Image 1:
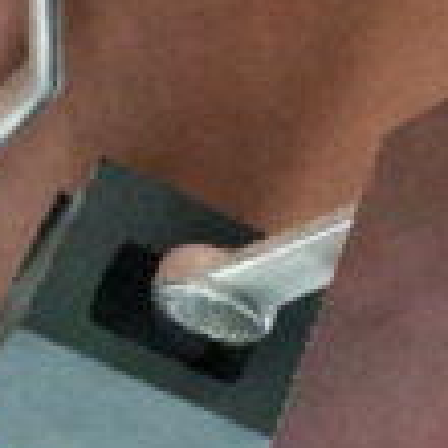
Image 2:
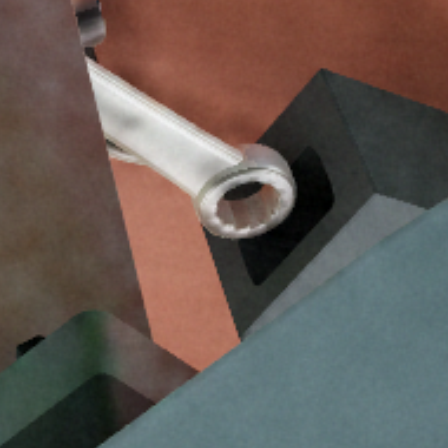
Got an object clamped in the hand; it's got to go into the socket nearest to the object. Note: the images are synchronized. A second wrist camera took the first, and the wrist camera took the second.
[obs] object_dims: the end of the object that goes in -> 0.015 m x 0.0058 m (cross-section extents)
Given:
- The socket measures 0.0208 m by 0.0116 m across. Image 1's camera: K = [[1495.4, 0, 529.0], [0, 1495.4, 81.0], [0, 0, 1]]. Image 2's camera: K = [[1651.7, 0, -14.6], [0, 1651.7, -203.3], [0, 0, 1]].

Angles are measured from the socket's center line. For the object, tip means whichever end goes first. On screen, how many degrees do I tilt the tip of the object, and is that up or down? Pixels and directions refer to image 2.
11.4°, up
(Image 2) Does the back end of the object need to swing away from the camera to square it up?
Yes
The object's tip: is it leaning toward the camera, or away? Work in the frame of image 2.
away
